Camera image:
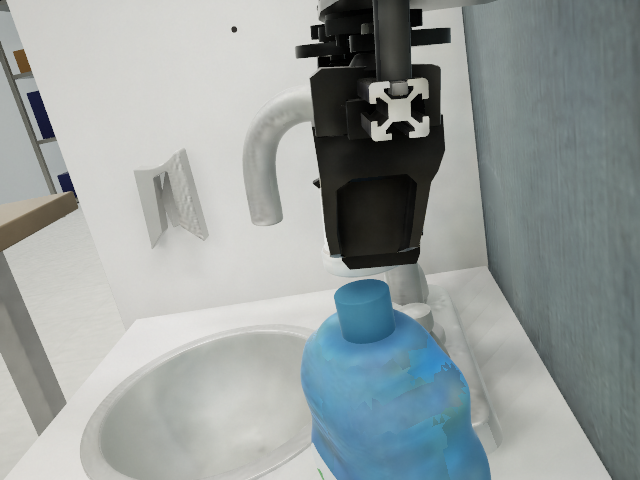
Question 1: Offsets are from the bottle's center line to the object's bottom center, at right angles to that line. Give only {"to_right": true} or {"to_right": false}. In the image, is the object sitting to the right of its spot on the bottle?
{"to_right": true}
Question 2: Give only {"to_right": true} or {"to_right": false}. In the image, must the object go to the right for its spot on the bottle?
{"to_right": false}
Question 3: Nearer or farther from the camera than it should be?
farther
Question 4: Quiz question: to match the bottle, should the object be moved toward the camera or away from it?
Toward it
